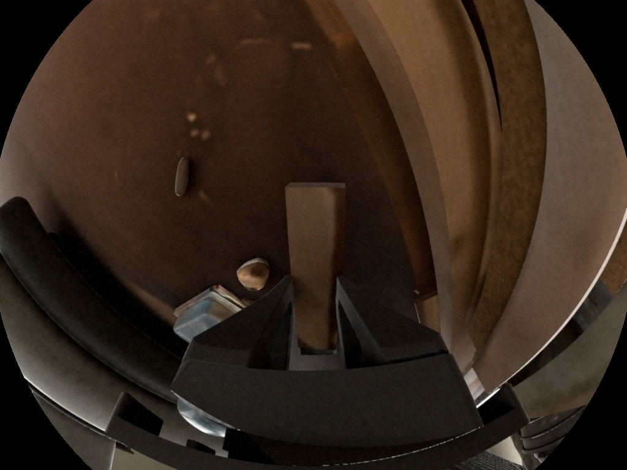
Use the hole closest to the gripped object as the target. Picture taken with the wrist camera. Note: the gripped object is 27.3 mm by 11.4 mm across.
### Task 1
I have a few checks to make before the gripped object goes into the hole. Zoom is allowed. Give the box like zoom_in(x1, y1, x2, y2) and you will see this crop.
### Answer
zoom_in(240, 200, 420, 380)
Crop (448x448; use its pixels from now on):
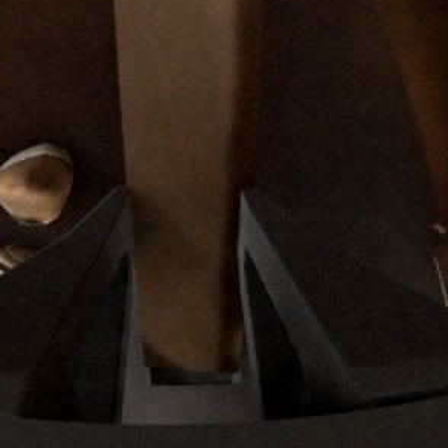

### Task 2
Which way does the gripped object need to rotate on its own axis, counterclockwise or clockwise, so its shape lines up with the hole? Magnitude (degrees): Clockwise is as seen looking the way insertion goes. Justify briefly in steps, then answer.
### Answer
Across its leading end, its midline runs from x=147, y=351 to x=240, y=357
Matched to the hole, that would run from x=146, y=356 to x=239, y=352
So it's rolled about 8° clockwise
=> 8 degrees counterclockwise

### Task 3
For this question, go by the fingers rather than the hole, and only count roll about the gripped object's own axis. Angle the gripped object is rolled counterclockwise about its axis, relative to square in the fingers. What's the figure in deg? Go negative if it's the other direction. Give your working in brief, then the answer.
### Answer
Across its leading end, its midline runs from x=147, y=351 to x=240, y=357
Square in the fingers, that would run from x=146, y=355 to x=239, y=353
So it's rolled about 7° clockwise
=> -7

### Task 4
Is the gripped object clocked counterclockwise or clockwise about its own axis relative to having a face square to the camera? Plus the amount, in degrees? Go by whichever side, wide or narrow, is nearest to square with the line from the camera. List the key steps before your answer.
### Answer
Across its leading end, its midline runs from x=147, y=351 to x=240, y=357
Square to the camera, that would run from x=147, y=355 to x=239, y=354
So it's rolled about 6° clockwise
=> 6 degrees clockwise

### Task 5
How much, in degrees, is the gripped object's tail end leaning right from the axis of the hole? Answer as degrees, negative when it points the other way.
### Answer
-2

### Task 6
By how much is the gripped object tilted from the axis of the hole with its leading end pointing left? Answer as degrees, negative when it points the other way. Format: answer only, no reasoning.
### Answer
-2

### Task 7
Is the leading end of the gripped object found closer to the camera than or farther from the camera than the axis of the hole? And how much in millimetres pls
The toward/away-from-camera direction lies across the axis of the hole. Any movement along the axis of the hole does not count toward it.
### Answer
0.5 mm closer

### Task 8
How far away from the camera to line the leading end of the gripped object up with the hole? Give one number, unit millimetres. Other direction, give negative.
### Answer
+0.5

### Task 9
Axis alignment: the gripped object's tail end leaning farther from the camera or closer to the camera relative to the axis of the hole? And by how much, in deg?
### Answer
10 degrees farther

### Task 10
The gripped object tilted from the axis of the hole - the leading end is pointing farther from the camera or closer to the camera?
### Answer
Closer

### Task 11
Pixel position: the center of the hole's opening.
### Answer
x=193, y=367

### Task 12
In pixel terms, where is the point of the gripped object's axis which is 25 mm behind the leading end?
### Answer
x=193, y=298

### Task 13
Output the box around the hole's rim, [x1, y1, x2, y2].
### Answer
[147, 348, 241, 385]

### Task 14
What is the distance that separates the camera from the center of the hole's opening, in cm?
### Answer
17.7 cm

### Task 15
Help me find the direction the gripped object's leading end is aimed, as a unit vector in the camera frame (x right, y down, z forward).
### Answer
[0.02, 0.91, 0.41]

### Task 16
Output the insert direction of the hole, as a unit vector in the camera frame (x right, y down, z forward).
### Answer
[-0.01, 0.83, 0.56]

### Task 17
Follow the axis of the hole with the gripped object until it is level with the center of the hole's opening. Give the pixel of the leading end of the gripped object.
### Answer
x=192, y=368

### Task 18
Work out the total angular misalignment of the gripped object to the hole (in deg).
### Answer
10
